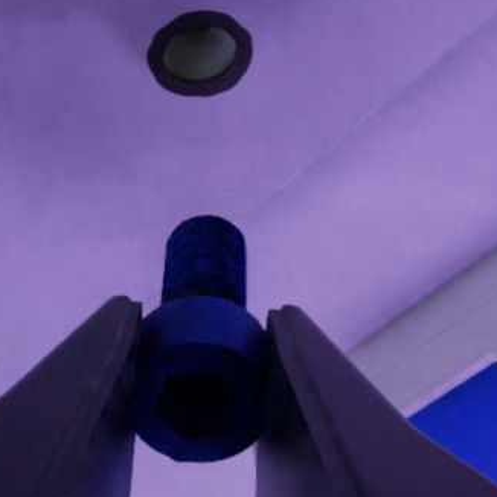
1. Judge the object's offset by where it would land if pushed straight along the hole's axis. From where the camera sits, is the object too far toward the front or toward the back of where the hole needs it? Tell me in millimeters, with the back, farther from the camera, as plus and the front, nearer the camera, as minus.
-1 mm

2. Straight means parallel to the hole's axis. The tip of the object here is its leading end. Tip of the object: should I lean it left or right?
Left.

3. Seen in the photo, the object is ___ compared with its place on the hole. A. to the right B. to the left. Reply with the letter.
B

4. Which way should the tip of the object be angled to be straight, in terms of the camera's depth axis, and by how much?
Toward the camera, 19.1°

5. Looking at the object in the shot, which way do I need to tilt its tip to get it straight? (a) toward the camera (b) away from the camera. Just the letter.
a
